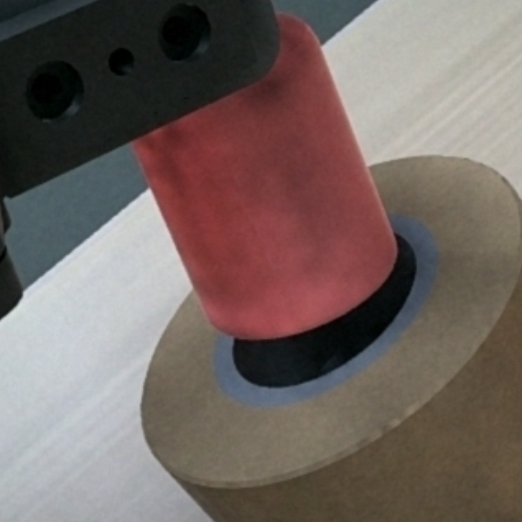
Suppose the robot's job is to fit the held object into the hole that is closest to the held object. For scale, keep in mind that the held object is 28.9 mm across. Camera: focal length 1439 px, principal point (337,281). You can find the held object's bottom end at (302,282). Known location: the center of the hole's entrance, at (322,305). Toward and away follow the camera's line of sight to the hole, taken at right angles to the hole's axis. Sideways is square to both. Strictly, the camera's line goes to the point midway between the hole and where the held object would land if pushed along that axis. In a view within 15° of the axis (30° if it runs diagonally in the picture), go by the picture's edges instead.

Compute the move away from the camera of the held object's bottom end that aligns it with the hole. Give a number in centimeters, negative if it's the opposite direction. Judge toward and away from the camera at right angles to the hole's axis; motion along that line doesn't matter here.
0.0

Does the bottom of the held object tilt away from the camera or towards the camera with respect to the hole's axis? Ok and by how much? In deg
Towards, 3°

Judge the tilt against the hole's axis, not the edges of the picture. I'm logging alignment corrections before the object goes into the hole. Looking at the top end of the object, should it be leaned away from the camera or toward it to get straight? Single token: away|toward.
toward

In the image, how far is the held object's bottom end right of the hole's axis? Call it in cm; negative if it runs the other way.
0.0

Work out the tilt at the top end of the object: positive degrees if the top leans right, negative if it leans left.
+13°

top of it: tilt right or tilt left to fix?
left
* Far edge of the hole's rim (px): (289,263)
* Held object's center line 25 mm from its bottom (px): (239,128)
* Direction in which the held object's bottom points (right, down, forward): [0.32, 0.82, 0.47]
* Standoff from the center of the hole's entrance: 0.5 cm
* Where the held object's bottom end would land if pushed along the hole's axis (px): (322,308)
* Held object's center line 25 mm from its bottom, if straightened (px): (204,153)
